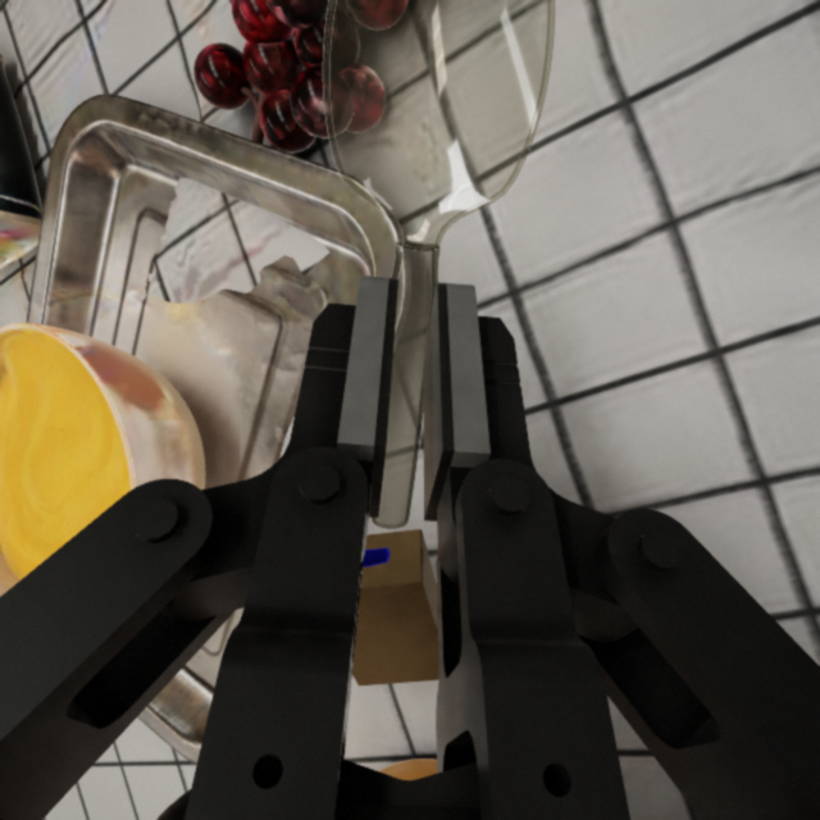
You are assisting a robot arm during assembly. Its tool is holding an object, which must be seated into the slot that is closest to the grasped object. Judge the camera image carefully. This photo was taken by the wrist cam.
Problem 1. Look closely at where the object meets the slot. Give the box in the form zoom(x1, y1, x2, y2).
zoom(300, 430, 470, 600)
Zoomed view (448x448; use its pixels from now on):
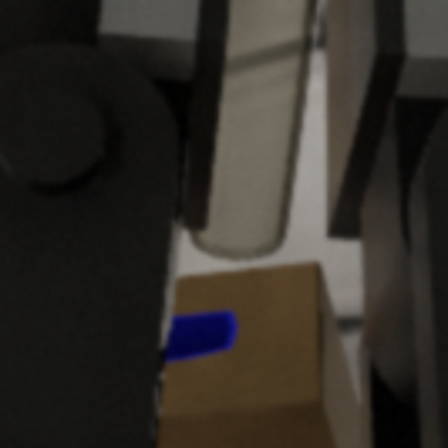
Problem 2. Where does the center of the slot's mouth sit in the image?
x=165, y=339
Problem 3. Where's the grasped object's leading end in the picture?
x=235, y=259
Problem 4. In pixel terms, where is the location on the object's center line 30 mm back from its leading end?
x=252, y=70
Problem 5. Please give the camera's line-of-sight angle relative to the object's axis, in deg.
34.0 degrees
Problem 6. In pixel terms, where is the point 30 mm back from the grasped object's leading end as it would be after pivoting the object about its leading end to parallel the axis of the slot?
x=169, y=62
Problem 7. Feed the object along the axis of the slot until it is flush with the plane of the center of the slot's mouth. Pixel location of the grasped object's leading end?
x=236, y=263
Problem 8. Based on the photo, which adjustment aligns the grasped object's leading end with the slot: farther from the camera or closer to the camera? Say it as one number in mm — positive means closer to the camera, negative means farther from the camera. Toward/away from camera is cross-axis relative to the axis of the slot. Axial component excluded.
5.5
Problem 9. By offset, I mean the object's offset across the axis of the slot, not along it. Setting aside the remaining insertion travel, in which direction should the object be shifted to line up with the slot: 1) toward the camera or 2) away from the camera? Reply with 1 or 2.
1
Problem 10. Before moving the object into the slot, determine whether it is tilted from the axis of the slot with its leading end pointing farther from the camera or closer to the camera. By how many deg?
Farther, 7.6 degrees
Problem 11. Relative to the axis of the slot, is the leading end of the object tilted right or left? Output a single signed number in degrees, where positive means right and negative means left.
-13.0
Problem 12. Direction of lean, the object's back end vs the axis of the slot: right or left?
Right
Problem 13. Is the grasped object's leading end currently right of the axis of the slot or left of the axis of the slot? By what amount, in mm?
Right, 9.6 mm
